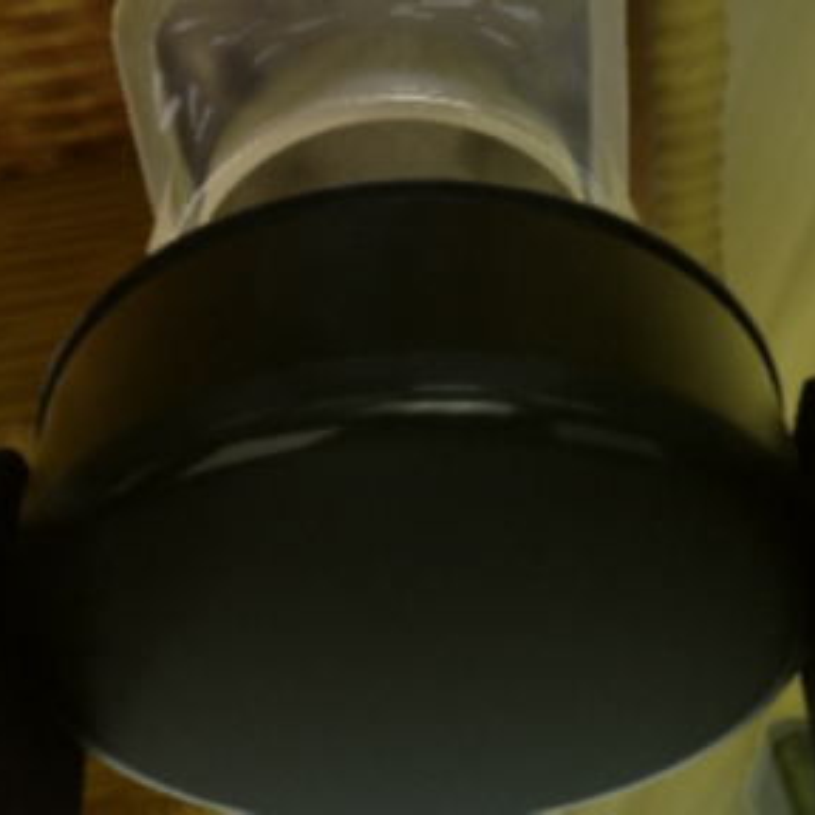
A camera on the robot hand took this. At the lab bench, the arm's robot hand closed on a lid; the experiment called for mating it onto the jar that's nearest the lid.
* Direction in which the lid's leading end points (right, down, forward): [-0.05, -0.73, 0.68]
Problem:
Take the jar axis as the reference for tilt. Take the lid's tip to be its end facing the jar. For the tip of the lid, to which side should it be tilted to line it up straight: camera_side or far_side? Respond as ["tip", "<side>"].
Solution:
["tip", "far_side"]
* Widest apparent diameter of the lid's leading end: 743 px
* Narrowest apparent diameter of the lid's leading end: 488 px
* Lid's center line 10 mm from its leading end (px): [421, 618]
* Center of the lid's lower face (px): [414, 475]
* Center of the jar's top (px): [400, 324]
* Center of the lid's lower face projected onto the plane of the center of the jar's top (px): [403, 307]
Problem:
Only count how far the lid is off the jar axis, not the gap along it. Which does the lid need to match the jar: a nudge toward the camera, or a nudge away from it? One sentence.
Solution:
It needs a nudge away from the camera.
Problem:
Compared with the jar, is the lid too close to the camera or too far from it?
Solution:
Too close
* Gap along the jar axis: 18.3 mm
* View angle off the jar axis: 34.6°
